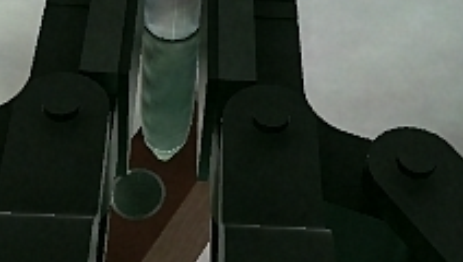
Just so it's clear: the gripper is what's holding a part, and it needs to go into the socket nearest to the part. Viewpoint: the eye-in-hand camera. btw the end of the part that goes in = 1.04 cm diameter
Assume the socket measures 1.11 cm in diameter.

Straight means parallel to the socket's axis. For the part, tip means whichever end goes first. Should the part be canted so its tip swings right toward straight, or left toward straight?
Right

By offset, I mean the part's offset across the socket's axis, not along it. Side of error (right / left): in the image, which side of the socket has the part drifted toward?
Right

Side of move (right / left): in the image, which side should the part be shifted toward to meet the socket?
Left

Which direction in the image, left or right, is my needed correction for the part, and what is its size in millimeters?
Left, 7 mm

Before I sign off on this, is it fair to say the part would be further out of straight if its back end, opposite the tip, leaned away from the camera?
No
